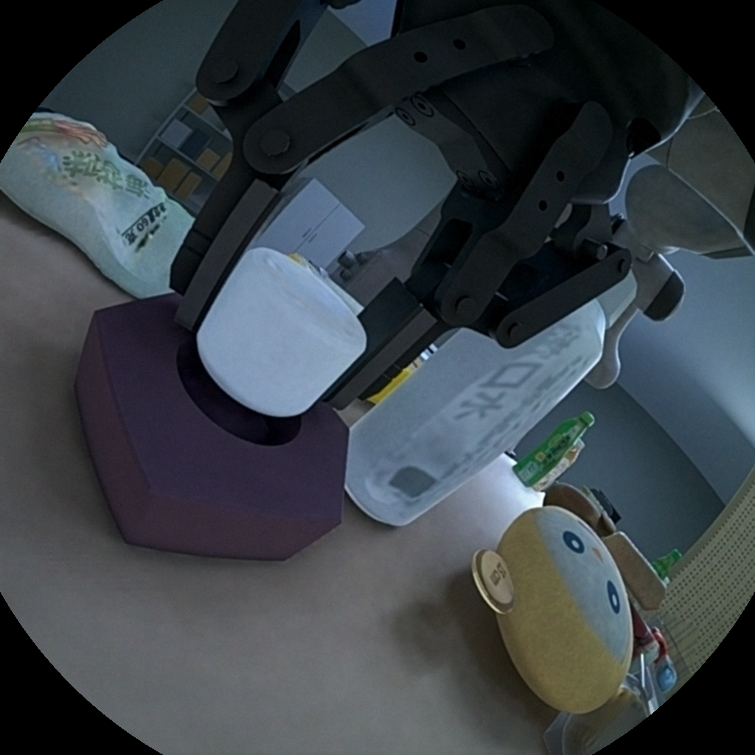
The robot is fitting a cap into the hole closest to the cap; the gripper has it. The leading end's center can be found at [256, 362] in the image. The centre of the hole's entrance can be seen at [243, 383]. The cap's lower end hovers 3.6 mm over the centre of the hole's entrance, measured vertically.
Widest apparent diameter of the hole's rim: 148 px
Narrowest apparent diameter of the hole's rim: 81 px
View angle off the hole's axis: 59°
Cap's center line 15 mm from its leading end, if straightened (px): [290, 321]
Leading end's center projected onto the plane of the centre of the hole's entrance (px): [249, 371]
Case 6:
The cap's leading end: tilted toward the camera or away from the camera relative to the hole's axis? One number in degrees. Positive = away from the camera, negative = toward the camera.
5
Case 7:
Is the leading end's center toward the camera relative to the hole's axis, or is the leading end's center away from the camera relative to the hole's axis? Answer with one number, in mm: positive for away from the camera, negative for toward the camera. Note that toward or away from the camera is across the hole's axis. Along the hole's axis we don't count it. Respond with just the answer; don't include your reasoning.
6.9
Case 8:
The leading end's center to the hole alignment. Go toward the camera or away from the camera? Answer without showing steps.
Toward
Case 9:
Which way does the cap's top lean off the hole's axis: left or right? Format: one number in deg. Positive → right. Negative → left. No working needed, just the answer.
-1
